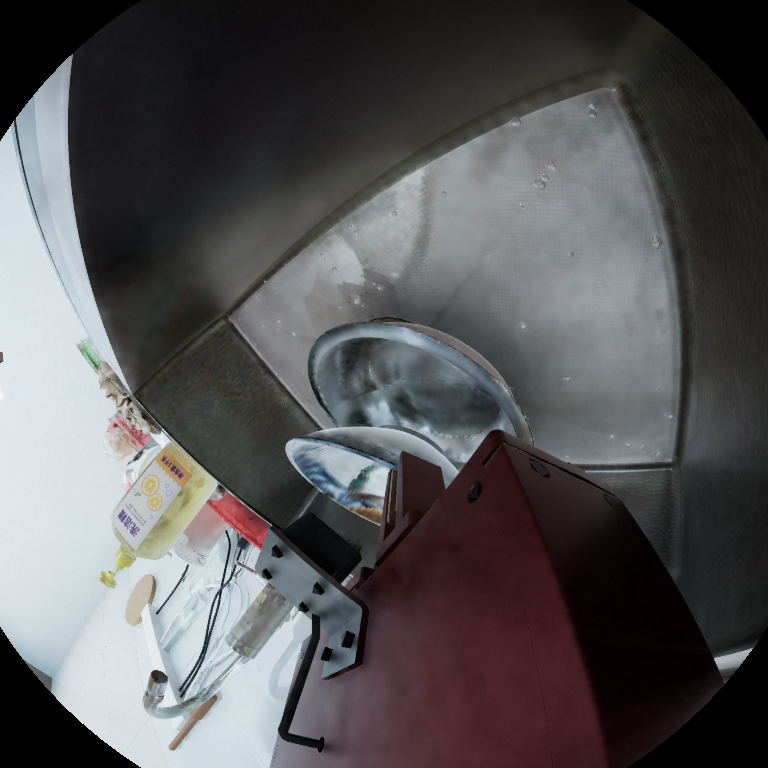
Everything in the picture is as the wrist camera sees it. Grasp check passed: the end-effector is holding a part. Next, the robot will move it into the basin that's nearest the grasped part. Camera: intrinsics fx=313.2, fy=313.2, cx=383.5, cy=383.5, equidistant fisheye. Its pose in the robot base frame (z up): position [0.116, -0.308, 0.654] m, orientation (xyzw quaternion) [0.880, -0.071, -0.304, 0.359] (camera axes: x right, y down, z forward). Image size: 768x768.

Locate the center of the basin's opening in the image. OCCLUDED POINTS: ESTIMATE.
x=408, y=428
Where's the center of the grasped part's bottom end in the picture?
x=409, y=449
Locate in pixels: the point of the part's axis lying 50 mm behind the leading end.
x=384, y=502
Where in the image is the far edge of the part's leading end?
x=400, y=462
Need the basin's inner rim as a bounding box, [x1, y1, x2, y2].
[318, 337, 519, 488]
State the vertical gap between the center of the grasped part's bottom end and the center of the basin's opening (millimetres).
23.1 mm
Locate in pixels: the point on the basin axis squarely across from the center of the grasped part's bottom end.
x=396, y=448
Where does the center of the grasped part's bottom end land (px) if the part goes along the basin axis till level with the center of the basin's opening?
x=420, y=428
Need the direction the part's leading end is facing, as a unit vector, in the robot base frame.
[-0.06, 0.05, -1.00]
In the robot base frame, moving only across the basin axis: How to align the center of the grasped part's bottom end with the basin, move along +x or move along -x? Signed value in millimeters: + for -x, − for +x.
13.6
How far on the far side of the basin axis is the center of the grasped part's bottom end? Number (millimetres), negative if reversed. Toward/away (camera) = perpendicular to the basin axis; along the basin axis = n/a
-10.7
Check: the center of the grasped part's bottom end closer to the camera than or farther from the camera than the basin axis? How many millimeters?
Closer, 10.7 mm
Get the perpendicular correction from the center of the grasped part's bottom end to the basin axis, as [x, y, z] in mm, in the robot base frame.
[-13.6, -3.8, 0.0]
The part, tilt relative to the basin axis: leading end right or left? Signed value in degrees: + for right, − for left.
-5
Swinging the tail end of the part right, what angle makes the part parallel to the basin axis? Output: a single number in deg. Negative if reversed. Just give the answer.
-5
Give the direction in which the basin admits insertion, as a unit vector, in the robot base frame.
[0.00, 0.00, -1.00]
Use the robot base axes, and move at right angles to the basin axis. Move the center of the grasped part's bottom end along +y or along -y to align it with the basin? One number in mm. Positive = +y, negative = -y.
-3.8
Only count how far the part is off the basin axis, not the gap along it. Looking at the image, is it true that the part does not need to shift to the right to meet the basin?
Yes
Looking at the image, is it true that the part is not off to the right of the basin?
No
